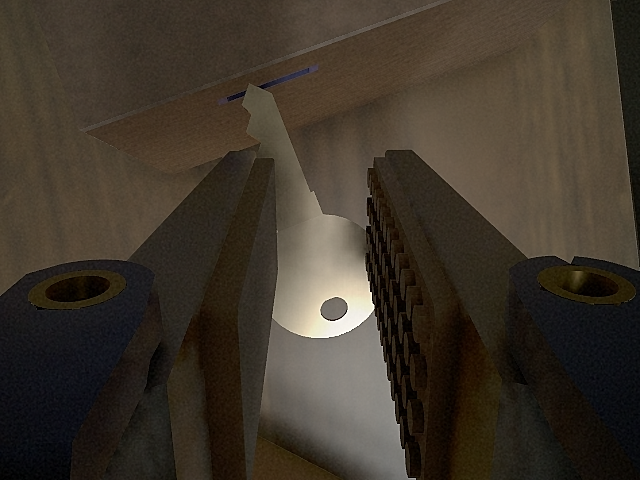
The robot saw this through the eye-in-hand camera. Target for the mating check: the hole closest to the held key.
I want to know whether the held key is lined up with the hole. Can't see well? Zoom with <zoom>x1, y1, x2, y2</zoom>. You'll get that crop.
<zoom>80, 0, 470, 390</zoom>
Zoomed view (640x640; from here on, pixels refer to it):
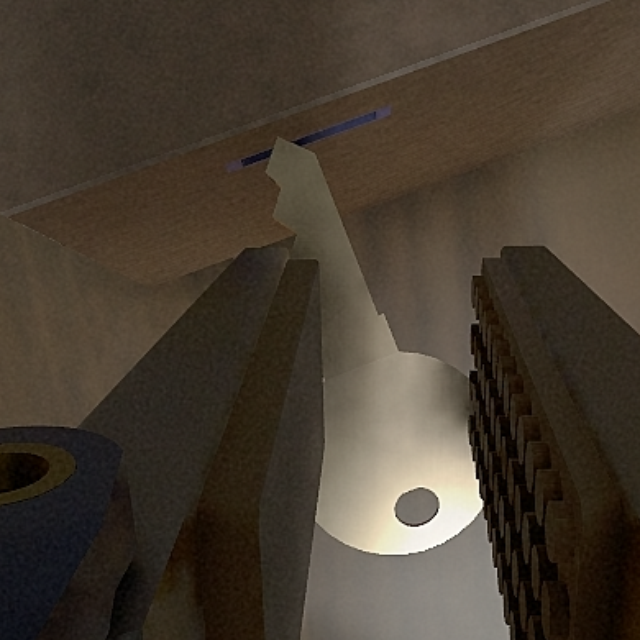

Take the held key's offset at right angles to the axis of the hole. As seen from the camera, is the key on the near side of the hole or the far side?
near

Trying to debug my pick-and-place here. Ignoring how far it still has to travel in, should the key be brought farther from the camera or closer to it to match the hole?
Farther

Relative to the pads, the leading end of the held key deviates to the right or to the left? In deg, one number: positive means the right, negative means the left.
-19.6

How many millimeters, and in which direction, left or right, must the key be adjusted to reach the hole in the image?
3 mm, right

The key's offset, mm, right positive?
-3 mm

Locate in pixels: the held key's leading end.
(279, 138)

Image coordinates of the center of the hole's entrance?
(308, 139)

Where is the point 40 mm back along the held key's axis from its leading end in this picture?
(411, 497)

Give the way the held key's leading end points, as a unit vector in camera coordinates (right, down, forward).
[-0.34, -0.94, -0.02]

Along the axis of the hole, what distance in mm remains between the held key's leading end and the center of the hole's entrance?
1 mm

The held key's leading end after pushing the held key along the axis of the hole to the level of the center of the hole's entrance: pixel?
(275, 126)

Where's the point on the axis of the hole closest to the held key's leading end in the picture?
(312, 150)

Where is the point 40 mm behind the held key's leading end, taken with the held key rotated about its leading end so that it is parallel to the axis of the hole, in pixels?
(412, 497)
